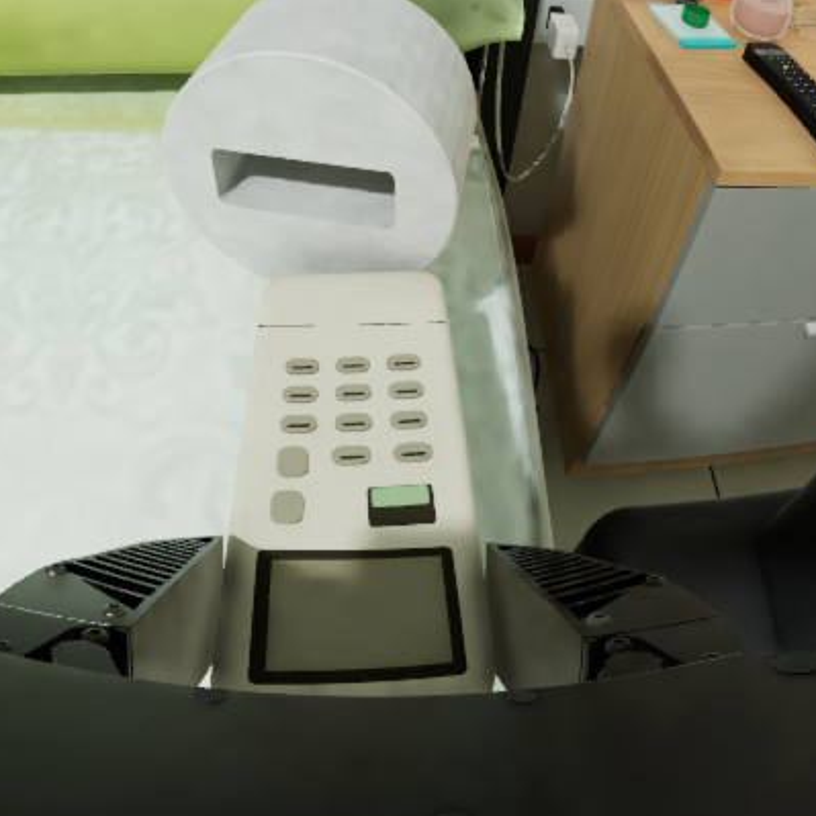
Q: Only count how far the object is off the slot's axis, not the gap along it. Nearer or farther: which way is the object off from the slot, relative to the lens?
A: Farther

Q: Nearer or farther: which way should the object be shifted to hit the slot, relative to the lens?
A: Nearer

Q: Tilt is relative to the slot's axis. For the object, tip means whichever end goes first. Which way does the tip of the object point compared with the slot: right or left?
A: Left

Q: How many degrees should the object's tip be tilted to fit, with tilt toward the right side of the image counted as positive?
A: 11°

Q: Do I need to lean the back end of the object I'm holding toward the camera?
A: No.

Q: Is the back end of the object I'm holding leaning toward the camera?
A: Yes.

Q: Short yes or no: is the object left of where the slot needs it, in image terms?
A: No
